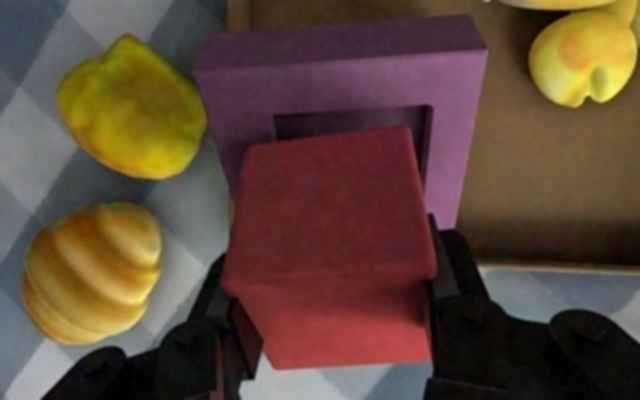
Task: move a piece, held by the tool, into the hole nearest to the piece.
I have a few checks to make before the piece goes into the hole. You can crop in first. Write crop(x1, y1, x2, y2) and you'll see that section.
crop(150, 50, 470, 370)
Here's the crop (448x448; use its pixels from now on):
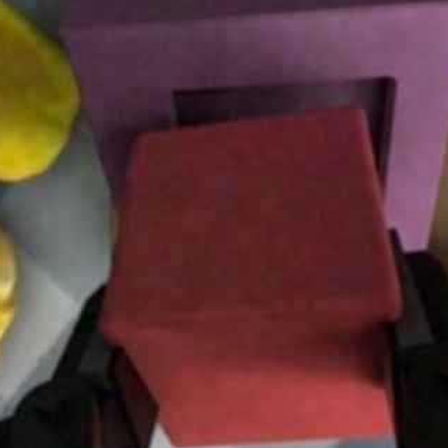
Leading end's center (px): (261, 196)
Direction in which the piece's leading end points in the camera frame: [0.01, -0.73, 0.68]
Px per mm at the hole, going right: 4.1
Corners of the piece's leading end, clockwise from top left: (132, 130), (361, 99), (368, 250), (186, 269)
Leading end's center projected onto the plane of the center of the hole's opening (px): (261, 180)
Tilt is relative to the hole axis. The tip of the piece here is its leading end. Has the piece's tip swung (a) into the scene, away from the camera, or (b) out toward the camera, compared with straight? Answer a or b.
b
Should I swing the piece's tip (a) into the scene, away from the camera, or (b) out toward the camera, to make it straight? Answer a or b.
a
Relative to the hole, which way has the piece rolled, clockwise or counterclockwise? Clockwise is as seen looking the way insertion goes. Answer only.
Counterclockwise
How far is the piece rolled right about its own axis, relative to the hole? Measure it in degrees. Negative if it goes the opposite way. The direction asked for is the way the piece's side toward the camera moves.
-5
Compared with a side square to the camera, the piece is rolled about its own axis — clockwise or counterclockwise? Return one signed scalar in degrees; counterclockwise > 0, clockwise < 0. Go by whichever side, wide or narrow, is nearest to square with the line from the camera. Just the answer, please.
7
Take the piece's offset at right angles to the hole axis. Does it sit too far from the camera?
Yes.
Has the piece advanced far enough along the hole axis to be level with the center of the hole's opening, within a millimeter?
No
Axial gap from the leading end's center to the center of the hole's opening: 6 mm
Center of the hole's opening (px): (283, 172)
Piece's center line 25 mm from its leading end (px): (264, 279)
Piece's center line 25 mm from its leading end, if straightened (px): (263, 277)
